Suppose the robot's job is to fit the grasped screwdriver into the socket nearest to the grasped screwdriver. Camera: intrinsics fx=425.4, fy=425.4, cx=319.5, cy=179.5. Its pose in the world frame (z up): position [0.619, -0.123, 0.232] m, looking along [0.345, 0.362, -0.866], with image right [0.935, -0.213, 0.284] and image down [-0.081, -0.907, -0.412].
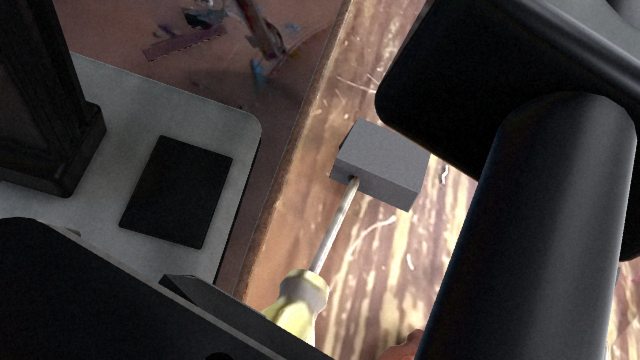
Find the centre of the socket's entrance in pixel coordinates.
(351, 179)

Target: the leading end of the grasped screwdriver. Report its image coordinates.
(357, 176)

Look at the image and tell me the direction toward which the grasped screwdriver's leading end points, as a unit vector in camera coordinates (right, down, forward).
[0.35, -0.61, 0.72]

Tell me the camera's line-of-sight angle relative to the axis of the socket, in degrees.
41.6

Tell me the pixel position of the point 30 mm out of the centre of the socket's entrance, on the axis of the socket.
(333, 216)

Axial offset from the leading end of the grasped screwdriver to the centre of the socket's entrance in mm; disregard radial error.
1 mm

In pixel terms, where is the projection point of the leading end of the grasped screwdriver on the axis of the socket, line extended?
(351, 180)

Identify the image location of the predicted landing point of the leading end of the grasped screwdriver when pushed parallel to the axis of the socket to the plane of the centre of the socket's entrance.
(358, 175)

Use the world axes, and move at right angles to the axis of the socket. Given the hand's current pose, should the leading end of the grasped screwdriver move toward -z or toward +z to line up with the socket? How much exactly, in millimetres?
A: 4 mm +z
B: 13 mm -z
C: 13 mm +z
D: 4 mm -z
D

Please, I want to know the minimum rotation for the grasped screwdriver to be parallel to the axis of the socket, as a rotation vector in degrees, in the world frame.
[-1, 0, 0]

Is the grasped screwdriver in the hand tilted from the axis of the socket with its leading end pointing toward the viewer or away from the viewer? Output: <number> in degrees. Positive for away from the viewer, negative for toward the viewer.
-0.7

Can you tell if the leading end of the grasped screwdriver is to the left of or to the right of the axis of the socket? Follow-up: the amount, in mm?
2 mm right

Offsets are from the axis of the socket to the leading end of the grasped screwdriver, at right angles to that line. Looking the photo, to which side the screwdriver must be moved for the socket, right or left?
Left

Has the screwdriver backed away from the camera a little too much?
No

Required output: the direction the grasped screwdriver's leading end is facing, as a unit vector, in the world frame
[0.62, 0.74, -0.27]
